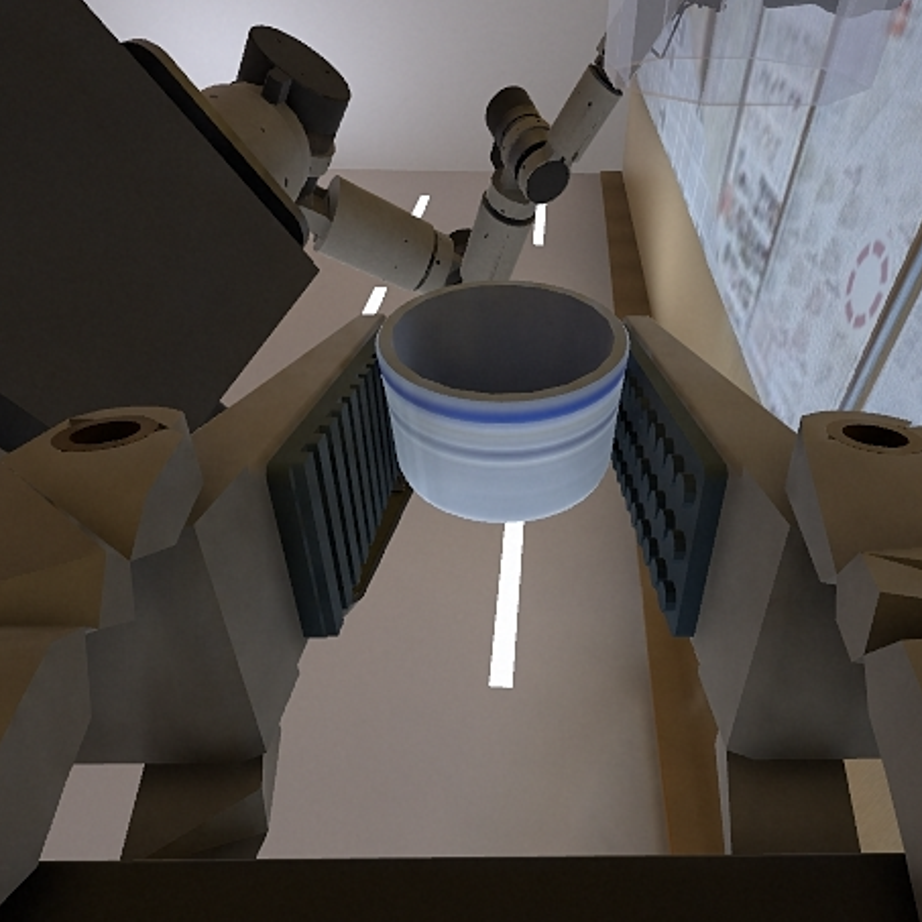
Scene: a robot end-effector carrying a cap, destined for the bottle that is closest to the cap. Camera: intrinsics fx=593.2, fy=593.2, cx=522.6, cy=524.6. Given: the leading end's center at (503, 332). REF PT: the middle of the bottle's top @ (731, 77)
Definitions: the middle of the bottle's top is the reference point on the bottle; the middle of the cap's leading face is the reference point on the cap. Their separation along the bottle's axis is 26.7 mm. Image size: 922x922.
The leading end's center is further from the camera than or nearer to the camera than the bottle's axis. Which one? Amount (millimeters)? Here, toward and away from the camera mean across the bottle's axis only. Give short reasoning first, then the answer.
Leading end at (503, 332), bottle at (731, 77)
Gap along the axis ≈ 26.7 mm
Pushed straight on, it lands at (497, 89)
Its miss has a component of 18.2 px nearer to the camera
Scale that way ≈ 1.98 px/mm
Offset = 18.2 / 1.98 = 9.2 mm
Final answer: nearer, 9.2 mm
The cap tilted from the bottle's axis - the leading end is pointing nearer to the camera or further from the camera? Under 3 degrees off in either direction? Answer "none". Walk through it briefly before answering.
Leading end at (503, 332)
20 mm back along its center line: (504, 450)
If it were straight, that would be at (506, 448)
The difference has a component of 1.4 px nearer to the camera
At about 4.09 px/mm, that's 1.4 / 4.09 = 0.3 mm
Its back end leans asin(0.3 / 20) = 1° that way, so its leading end points further from the camera
Final answer: none
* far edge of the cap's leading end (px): (520, 279)
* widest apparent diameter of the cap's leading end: 254 px
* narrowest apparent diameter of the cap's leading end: 125 px
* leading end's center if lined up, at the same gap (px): (683, 311)
